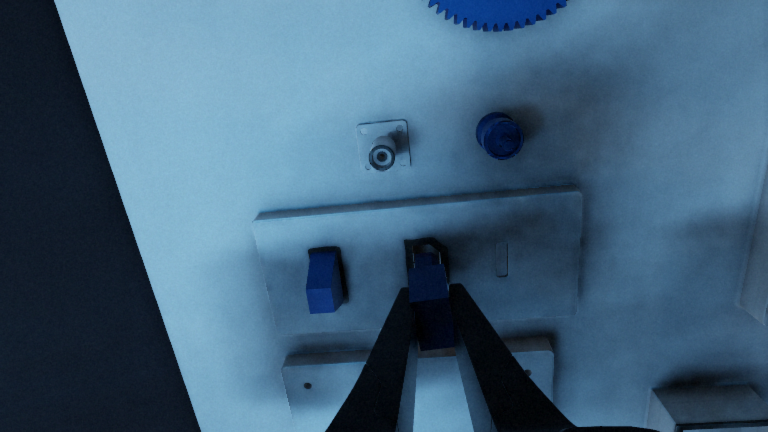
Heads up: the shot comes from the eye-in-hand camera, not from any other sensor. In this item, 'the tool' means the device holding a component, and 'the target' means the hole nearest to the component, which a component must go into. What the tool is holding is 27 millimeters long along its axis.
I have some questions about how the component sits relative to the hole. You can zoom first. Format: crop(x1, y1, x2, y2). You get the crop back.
crop(370, 210, 490, 330)
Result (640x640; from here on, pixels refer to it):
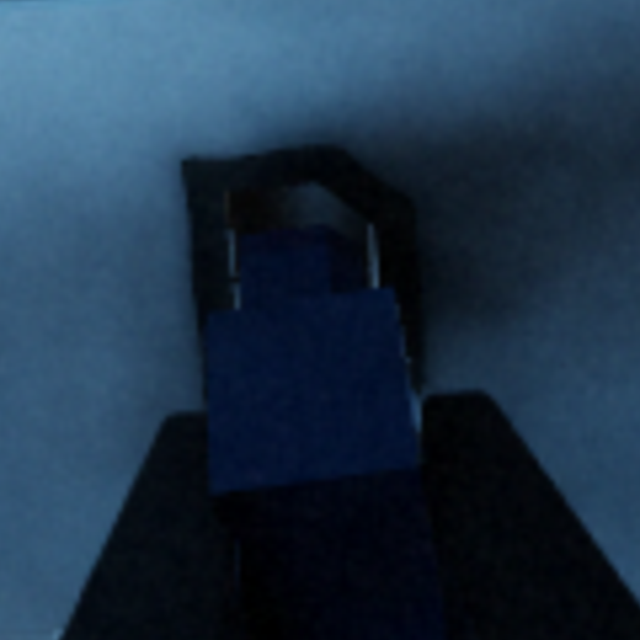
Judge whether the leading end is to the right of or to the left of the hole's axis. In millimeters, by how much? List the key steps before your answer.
Leading end at [315, 326], hole at [307, 305]
Gap along the axis ≈ 4.7 mm
Pushed straight in, it lands at [311, 293]
Its miss has a component of 5.5 px to the right
Scale that way ≈ 14.56 px/mm
Offset = 5.5 / 14.56 = 0.4 mm
So: 0.4 mm right
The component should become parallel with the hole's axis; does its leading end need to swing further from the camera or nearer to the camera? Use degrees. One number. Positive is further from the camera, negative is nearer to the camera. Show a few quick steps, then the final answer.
If it were straight, the component would be seen about 29° from end-on
It's seen about 38° from end-on
Its tail end leans 38 - 29 = 9° further from the camera, so its leading end points nearer to the camera
So: 9
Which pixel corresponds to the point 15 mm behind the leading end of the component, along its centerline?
[329, 478]
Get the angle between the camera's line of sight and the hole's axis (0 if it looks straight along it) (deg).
28
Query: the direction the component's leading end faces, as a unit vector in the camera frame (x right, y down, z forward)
[0.03, -0.52, 0.85]
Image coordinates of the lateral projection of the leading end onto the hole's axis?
[310, 339]
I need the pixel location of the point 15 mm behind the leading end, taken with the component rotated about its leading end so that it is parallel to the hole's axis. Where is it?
[327, 444]
